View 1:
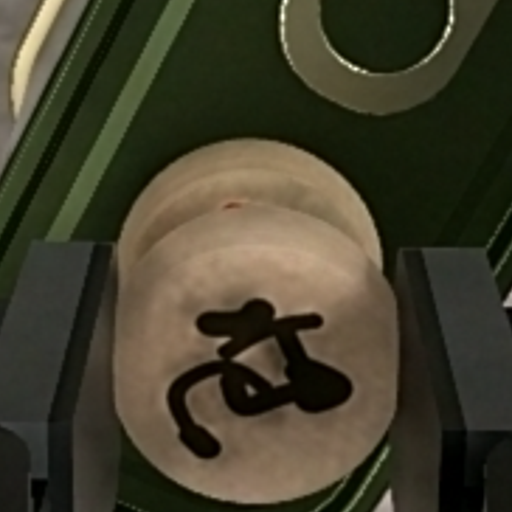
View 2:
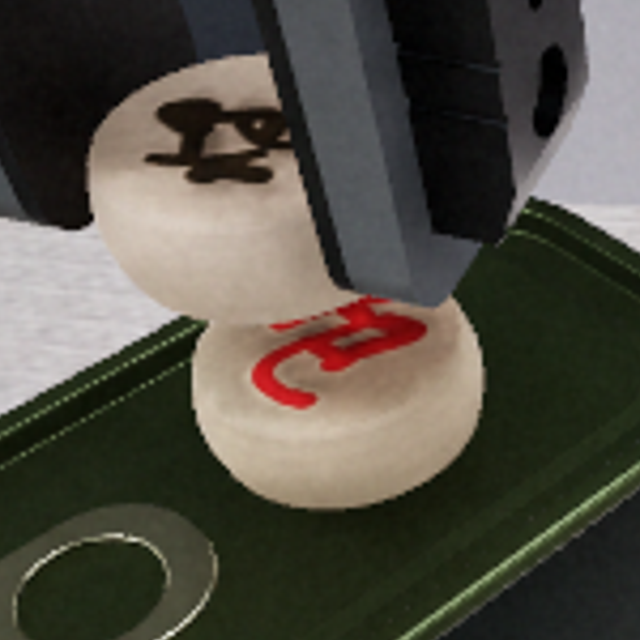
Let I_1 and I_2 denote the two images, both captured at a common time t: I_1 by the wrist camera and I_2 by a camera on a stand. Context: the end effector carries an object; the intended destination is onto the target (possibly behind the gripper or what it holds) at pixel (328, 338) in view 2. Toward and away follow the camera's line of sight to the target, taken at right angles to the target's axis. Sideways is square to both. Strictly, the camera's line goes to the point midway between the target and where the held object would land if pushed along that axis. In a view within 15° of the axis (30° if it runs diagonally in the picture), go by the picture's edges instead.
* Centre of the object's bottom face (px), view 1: (256, 328)
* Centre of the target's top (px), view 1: (250, 292)
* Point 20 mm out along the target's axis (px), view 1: (255, 391)
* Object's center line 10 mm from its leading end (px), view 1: (256, 382)
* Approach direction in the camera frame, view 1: [-0.03, -0.37, 0.93]
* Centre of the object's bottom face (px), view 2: (278, 237)
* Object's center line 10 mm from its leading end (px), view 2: (248, 129)
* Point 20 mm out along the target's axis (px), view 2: (268, 141)
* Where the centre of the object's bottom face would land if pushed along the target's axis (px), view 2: (314, 353)
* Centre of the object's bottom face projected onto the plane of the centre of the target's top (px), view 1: (252, 271)

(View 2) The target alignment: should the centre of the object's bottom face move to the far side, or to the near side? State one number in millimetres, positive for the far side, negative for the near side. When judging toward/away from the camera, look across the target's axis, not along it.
2

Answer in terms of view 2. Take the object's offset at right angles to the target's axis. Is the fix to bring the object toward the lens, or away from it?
Away from the lens, 2 mm.

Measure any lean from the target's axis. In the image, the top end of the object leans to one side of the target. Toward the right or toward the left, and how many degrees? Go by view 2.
Toward the right, 1.7°

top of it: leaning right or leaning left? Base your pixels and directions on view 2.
right

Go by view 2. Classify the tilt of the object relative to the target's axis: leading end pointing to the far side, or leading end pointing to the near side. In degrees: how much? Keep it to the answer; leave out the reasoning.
0.0°

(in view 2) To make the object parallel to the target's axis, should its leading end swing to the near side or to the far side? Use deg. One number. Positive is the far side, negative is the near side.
0.0

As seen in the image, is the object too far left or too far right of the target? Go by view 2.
Too far left

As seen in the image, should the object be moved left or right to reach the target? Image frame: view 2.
Right

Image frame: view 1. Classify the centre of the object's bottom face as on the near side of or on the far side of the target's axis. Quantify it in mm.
Near side, 2 mm

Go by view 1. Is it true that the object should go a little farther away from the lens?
Yes
